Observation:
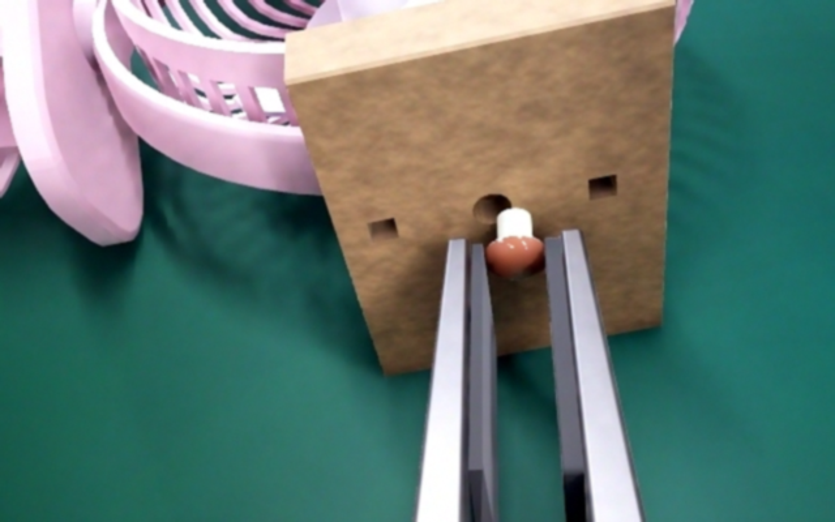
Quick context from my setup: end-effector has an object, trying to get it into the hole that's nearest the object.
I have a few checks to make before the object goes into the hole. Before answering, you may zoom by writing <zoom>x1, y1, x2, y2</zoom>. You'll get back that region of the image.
<zoom>450, 150, 590, 290</zoom>
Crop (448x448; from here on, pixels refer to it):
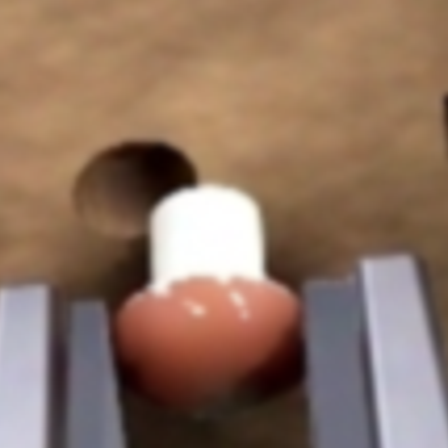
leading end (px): [205, 221]
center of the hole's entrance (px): [135, 189]
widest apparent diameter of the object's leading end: 110 px
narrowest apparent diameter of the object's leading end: 69 px
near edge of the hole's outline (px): [122, 143]
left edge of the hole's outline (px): [72, 205]
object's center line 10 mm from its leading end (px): [212, 352]
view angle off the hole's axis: 42.4°
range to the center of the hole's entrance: 16.8 cm
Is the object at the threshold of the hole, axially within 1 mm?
yes
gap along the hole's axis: 0.9 mm
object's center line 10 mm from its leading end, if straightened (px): [235, 334]
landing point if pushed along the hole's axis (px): [203, 212]
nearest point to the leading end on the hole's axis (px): [137, 199]
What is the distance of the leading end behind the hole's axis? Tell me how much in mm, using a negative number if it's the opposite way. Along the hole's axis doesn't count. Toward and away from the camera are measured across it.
3.2
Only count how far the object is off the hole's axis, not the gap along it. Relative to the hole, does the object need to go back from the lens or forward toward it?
Forward toward the lens, 3.2 mm.
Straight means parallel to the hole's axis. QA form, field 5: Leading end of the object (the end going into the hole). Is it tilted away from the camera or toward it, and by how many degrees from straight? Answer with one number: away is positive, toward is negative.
-7.0°
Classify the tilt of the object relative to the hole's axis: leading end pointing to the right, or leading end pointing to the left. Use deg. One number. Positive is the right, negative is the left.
8.7
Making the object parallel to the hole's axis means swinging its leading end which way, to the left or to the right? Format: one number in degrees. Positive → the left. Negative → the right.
8.7
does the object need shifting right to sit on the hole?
no
